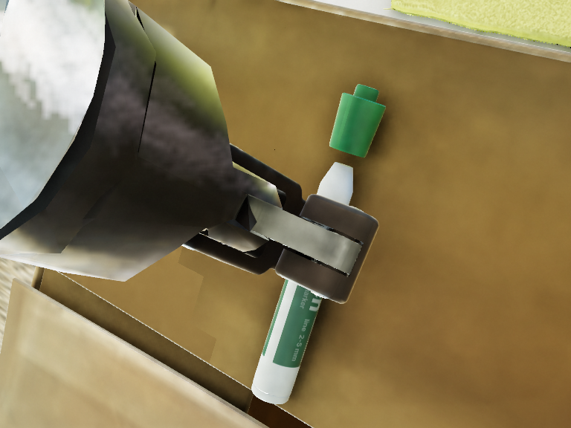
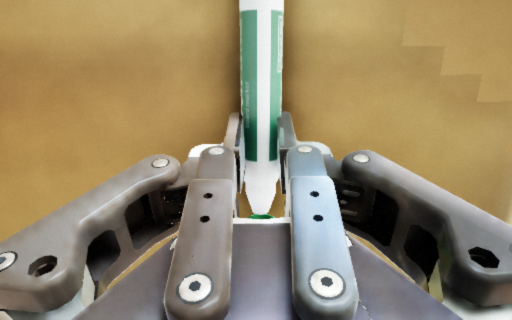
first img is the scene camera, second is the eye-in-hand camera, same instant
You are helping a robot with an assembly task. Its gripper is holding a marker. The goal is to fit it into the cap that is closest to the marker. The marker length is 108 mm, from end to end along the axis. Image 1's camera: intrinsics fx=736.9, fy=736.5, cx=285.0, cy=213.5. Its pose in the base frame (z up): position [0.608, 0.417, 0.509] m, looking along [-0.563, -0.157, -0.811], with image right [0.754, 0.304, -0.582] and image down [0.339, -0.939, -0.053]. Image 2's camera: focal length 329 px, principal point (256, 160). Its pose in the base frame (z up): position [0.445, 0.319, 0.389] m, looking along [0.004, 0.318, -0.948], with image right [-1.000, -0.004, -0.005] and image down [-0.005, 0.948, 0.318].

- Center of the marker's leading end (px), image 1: (343, 164)
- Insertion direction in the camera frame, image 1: [0.31, -0.94, -0.16]
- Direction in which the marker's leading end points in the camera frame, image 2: [0.00, 0.95, 0.31]
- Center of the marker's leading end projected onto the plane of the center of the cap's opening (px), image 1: (348, 152)
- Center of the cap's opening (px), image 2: (261, 221)
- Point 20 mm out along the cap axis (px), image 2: (261, 184)
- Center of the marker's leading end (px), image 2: (260, 210)
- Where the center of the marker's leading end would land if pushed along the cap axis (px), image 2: (260, 221)
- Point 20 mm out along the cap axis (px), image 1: (332, 196)
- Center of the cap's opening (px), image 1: (346, 151)
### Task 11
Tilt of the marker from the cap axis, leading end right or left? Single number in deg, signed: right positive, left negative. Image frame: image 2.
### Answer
0.2
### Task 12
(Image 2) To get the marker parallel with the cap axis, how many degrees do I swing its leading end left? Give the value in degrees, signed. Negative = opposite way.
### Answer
0.2
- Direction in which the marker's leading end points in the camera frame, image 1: [0.30, -0.94, -0.16]
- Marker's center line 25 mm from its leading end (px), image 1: (325, 220)
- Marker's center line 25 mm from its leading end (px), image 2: (260, 162)
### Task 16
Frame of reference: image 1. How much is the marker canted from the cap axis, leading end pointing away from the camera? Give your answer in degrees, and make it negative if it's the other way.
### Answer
-0.5
